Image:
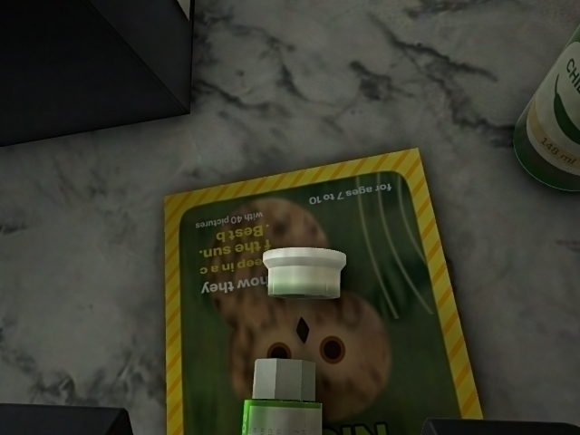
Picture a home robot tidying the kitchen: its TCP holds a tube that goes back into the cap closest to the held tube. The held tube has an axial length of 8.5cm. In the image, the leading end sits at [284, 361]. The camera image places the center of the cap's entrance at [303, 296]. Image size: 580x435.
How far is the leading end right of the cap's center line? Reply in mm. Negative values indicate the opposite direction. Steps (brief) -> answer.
Leading end at [284, 361], cap at [303, 296]
Gap along the axis ≈ 24.8 mm
Pushed straight in, it lands at [286, 296]
Its miss has a component of 17.0 px left
Scale that way ≈ 2.49 px/mm
Offset = 17.0 / 2.49 = 6.8 mm
So: -6.8
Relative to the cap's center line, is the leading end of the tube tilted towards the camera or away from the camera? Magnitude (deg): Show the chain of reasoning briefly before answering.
Leading end at [284, 361]
20 mm back along its center line: [282, 420]
If it were straight, that would be at [283, 418]
The difference has a component of 2.5 px towards the camera
At about 0.67 px/mm, that's 2.5 / 0.67 = 3.7 mm
Its tail end leans asin(3.7 / 20) = 11° that way, so its leading end points away from the camera
So: away, 11 deg
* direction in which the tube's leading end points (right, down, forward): [0.04, -0.90, 0.44]
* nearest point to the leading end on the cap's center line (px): [302, 362]
